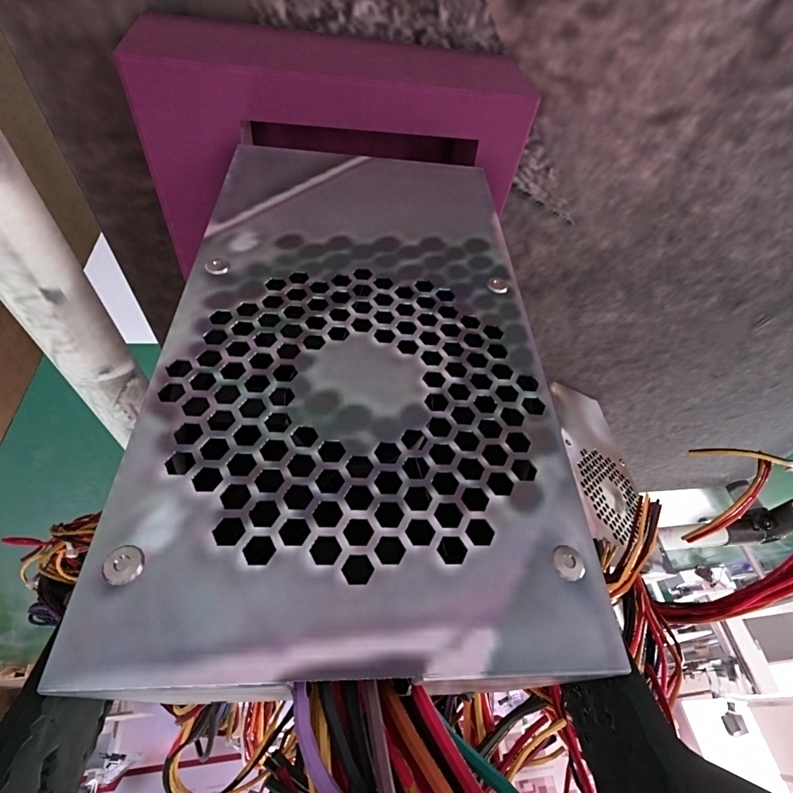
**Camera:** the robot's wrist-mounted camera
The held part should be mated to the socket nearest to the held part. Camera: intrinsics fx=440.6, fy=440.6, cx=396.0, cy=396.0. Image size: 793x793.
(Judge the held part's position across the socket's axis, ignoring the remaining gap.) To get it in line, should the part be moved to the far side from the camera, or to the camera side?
To the camera side, 2.6 mm.
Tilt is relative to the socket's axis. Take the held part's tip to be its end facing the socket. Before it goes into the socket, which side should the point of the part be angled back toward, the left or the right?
It should be angled back toward the left.
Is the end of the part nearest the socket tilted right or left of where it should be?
right
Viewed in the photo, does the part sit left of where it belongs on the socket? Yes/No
Yes
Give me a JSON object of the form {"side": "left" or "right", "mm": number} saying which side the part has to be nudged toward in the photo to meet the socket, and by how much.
{"side": "right", "mm": 0.7}
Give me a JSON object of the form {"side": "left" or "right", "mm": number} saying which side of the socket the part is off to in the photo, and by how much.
{"side": "left", "mm": 0.7}
